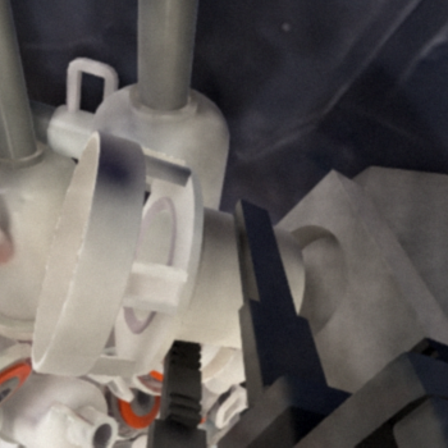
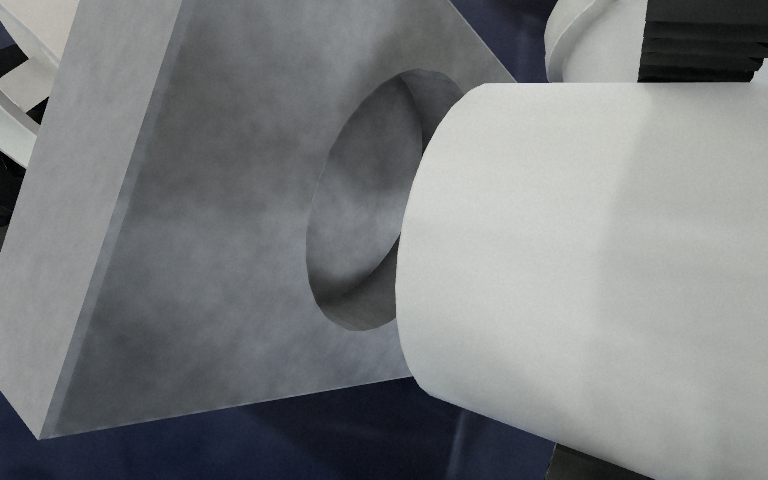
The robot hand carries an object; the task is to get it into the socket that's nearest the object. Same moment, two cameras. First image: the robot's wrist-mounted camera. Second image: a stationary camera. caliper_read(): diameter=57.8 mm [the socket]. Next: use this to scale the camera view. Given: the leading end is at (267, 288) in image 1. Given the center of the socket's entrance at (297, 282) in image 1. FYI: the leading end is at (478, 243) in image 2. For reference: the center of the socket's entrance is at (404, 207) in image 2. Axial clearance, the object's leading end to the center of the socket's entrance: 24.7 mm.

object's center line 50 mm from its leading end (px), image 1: (156, 264)
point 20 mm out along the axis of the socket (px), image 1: (266, 269)
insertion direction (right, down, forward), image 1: [0.78, 0.35, 0.52]
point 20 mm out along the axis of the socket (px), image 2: (486, 237)
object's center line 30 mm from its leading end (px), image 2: (680, 280)
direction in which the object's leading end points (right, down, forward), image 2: [-0.82, -0.16, 0.54]
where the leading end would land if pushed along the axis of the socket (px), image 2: (368, 202)
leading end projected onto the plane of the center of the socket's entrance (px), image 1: (307, 302)
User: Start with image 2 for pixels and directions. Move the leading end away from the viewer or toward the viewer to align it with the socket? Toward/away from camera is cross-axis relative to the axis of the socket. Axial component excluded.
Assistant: away
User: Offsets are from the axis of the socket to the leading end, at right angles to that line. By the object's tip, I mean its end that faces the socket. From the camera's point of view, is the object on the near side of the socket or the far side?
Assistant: The near side.
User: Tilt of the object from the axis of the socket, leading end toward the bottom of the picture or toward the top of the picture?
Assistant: down
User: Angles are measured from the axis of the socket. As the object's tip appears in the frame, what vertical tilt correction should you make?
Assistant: Tip tilted up
